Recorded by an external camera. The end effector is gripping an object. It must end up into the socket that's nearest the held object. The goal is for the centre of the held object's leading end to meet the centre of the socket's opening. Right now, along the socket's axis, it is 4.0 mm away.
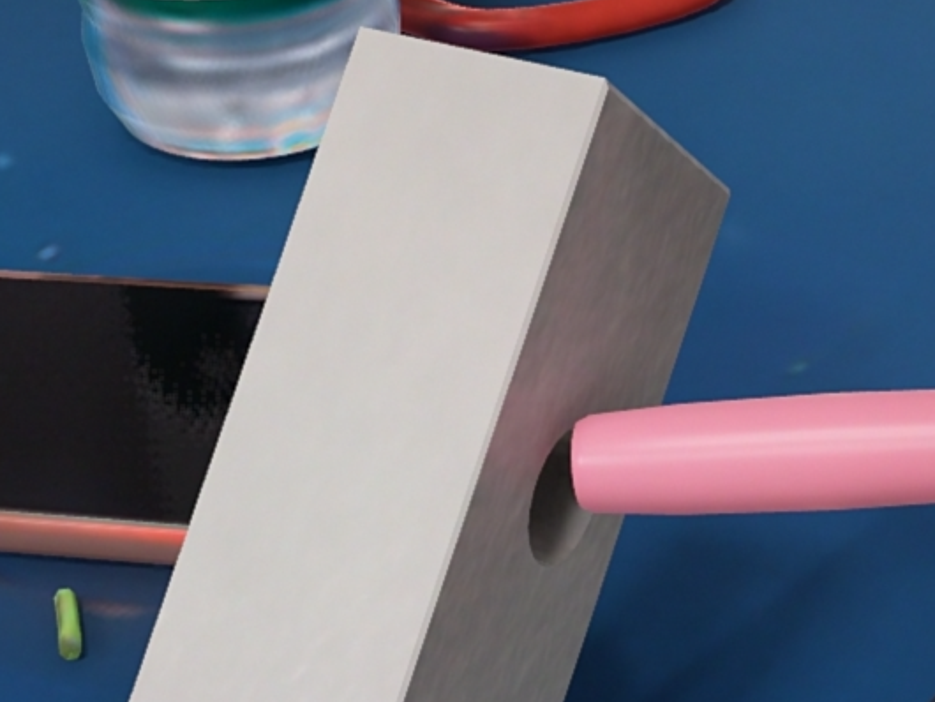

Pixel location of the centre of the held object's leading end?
(581,464)

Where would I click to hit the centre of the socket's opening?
(565,496)

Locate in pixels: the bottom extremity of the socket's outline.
(544,567)

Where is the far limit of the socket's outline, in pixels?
(595,504)

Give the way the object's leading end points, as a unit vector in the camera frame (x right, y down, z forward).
[-0.97, 0.05, 0.24]

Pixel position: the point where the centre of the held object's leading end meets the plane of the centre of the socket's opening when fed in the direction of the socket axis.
(552,456)

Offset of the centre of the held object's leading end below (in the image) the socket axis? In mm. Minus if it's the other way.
-4

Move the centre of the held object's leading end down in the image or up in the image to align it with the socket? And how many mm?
down, 4 mm

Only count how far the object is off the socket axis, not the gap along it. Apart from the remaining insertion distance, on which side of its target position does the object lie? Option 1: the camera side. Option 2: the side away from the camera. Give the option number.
1

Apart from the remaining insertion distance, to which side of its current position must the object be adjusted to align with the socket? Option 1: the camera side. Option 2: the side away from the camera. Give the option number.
2

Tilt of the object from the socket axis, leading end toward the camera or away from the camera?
toward

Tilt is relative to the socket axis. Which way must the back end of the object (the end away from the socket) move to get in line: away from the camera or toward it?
Toward it

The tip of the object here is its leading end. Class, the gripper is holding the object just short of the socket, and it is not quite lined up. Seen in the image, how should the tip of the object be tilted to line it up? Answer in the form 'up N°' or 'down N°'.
up 19°

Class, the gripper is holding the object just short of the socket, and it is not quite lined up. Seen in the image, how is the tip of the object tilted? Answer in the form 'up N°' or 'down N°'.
down 19°
